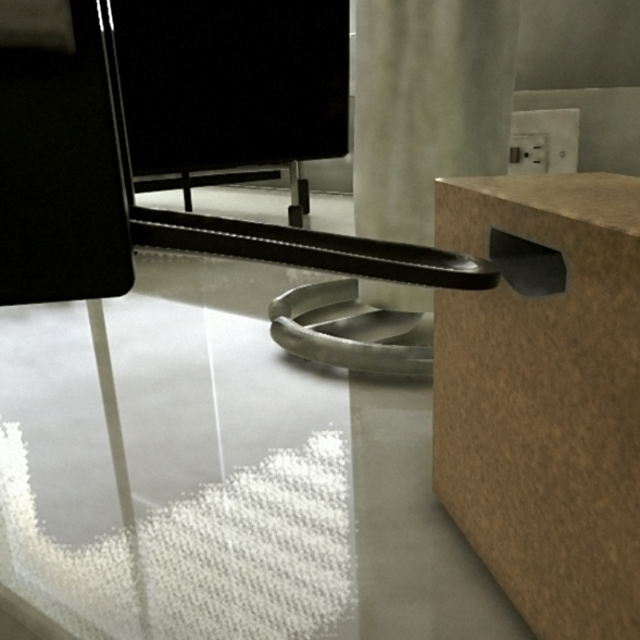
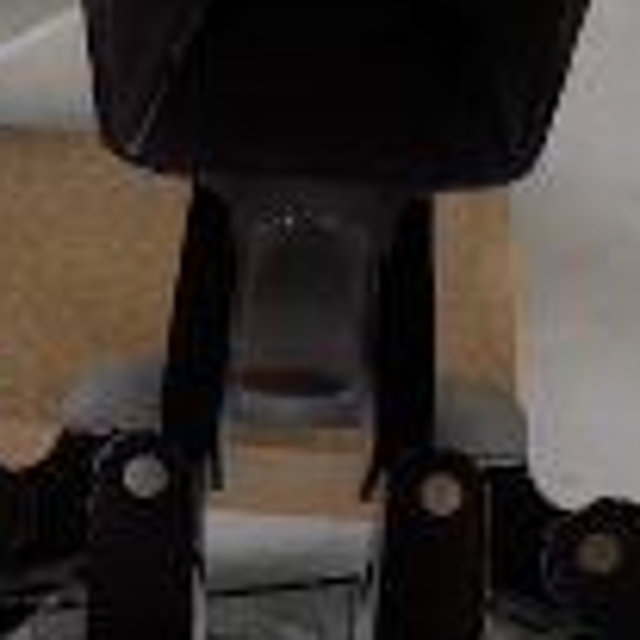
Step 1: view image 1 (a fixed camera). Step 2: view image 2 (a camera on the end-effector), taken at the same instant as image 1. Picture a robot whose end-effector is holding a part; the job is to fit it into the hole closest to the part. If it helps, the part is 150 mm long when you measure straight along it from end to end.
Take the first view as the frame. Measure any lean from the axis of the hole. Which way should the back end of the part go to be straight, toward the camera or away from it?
Away from the camera, by 2°.
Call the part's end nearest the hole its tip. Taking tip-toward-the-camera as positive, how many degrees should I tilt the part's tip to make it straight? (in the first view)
2 degrees
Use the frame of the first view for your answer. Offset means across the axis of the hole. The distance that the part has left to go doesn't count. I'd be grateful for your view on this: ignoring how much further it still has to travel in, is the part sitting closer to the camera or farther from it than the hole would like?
closer
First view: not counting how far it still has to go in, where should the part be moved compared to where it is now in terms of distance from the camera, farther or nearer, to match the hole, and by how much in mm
farther, 1 mm
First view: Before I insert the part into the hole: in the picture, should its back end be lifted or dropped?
Dropped
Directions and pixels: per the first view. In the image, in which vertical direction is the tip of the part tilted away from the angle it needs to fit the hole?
Down
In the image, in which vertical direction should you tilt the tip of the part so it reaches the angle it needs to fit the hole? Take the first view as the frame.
Up
